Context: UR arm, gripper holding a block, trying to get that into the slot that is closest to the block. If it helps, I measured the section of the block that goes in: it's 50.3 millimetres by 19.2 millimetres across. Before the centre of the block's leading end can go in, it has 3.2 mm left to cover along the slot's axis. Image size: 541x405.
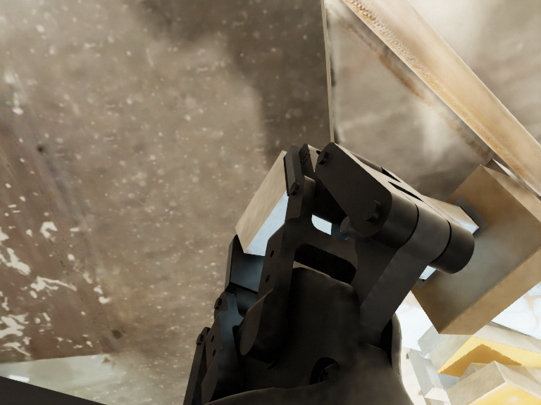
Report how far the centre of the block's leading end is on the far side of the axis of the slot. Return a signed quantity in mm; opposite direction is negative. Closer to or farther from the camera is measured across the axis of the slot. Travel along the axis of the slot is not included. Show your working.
Leading end at (442, 244), slot at (440, 243)
Gap along the axis ≈ 3.2 mm
Pushed straight in, it lands at (445, 244)
Its miss has a component of 5.5 px nearer to the camera
Scale that way ≈ 1.31 px/mm
Offset = 5.5 / 1.31 = 4.2 mm
=> -4.2
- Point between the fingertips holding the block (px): (277, 208)
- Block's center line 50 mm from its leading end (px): (393, 232)
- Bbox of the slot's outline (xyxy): [405, 203, 480, 282]
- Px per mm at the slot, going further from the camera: 1.3
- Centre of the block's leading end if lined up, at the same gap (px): (437, 242)
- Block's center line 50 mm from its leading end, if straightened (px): (392, 233)
